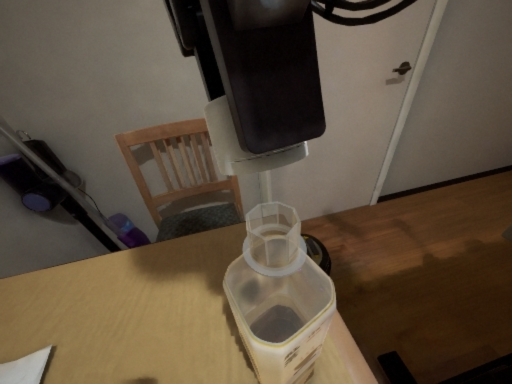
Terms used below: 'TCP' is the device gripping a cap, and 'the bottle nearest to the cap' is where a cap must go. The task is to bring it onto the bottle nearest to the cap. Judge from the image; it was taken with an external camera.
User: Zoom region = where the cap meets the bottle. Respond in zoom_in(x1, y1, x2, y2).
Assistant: zoom_in(190, 120, 400, 330)
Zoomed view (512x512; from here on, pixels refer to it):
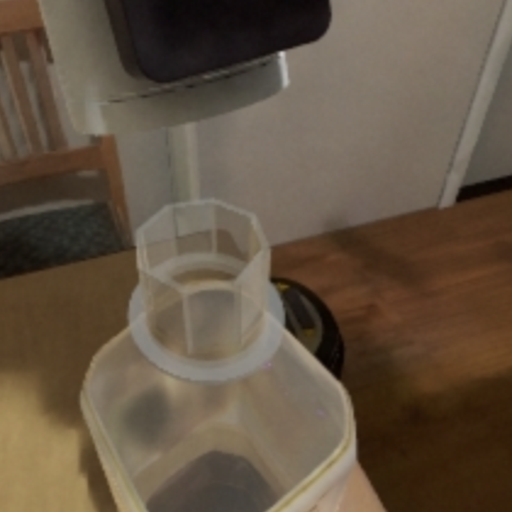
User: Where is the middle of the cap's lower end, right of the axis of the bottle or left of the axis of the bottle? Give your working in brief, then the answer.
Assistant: Leading end at (178, 102), bottle at (200, 240)
Gap along the axis ≈ 29.4 mm
Pushed straight on, it lands at (190, 249)
Its miss has a component of 10.3 px left
Scale that way ≈ 5.4 px/mm
Offset = 10.3 / 5.4 = 1.9 mm
Answer: Left
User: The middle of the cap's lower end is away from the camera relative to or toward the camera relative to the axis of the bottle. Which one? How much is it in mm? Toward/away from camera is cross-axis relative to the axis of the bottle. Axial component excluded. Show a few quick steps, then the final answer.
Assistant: Leading end at (178, 102), bottle at (200, 240)
Gap along the axis ≈ 29.4 mm
Pushed straight on, it lands at (190, 249)
Its miss has a component of 8.5 px toward the camera
Scale that way ≈ 3.75 px/mm
Offset = 8.5 / 3.75 = 2.3 mm
Answer: Toward, 2.3 mm
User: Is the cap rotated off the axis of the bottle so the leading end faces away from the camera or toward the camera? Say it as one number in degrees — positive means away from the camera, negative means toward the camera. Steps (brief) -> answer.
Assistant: If it were straight, the cap would be seen about 65° from end-on
It's seen about 80° from end-on
Its top leans 80 - 65 = 15° away from the camera, so its leading end points toward the camera
Answer: -15
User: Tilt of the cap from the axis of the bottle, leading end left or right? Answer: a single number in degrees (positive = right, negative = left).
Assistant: 8
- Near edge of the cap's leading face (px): (173, 128)
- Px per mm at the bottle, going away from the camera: 3.7
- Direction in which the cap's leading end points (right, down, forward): [0.23, 0.92, 0.32]
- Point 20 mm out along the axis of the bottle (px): (194, 148)
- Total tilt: 17 degrees
